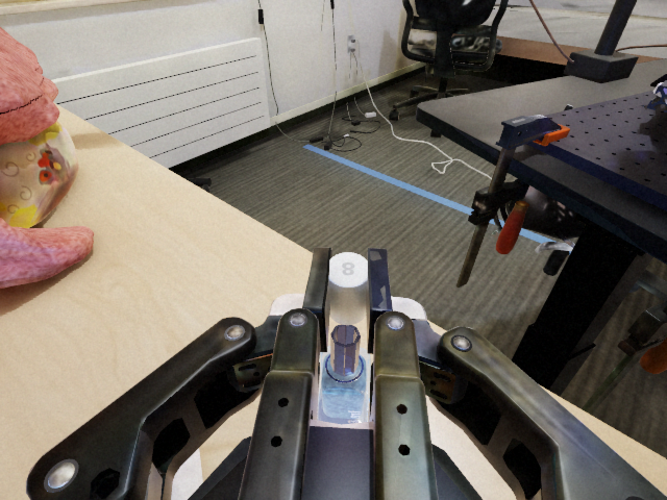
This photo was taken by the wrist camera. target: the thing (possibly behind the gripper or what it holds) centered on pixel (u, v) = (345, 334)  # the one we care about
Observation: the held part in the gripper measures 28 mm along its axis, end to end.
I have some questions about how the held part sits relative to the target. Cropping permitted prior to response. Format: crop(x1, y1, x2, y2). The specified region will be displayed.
crop(270, 230, 440, 400)
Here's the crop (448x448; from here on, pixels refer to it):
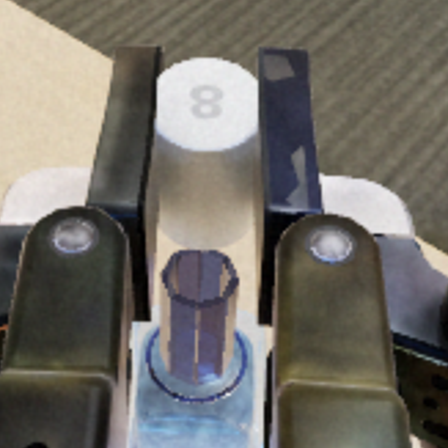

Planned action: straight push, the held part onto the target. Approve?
No. Swing the held part's back end 10 deg farther from the camera, pivoting on its bottom. Move the held part 3.3 mm closer to the camera. Then slide it straight on.
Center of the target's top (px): (199, 276)
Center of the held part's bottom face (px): (204, 202)
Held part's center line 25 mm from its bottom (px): (206, 112)
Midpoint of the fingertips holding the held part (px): (210, 93)
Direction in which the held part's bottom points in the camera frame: [0.02, 0.64, 0.77]
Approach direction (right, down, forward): [0.00, 0.76, 0.65]
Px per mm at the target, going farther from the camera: 4.8
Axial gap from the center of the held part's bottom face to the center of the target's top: 15.3 mm
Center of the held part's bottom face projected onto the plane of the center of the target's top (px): (202, 260)
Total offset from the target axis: 3.3 mm
